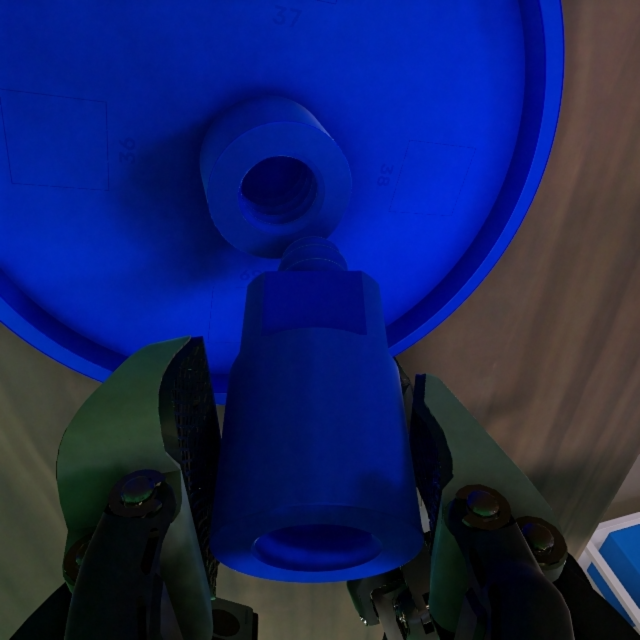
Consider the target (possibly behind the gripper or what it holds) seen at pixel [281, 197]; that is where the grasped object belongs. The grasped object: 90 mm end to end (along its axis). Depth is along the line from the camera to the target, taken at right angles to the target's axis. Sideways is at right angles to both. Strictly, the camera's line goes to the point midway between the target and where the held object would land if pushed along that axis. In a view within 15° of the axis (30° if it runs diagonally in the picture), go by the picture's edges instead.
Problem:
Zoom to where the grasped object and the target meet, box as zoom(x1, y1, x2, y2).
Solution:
zoom(150, 110, 540, 500)
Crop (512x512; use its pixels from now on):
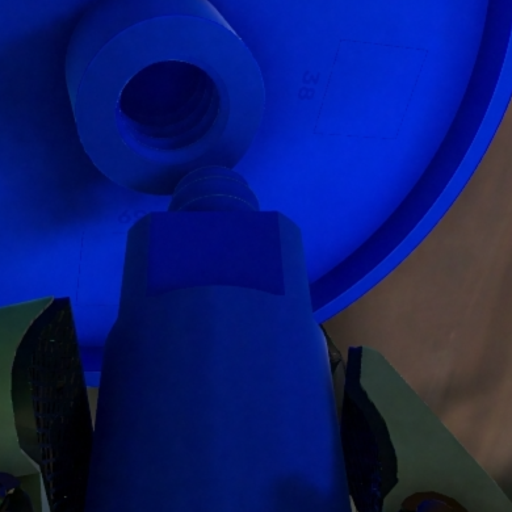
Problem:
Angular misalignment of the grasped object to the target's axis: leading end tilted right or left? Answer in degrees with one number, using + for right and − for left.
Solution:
16
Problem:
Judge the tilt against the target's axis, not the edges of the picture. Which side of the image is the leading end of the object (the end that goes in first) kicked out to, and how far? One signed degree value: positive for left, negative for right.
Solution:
-16°
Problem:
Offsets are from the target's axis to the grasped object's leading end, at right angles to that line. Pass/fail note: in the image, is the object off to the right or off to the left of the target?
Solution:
Off to the right
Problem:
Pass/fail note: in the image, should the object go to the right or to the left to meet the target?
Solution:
To the left
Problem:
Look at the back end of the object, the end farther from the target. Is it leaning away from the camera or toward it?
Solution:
Away
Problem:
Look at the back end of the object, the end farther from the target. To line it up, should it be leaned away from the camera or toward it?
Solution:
Toward it
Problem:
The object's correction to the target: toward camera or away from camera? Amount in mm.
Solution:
Toward camera, 20.8 mm.
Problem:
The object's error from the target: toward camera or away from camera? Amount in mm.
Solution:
Away from camera, 20.8 mm.
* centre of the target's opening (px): [172, 114]
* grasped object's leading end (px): [213, 191]
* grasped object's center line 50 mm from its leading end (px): [216, 361]
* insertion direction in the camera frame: [-0.26, -0.60, 0.76]
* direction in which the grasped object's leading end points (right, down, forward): [-0.02, -0.74, 0.68]
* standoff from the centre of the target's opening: 4.1 mm
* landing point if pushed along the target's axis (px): [209, 182]
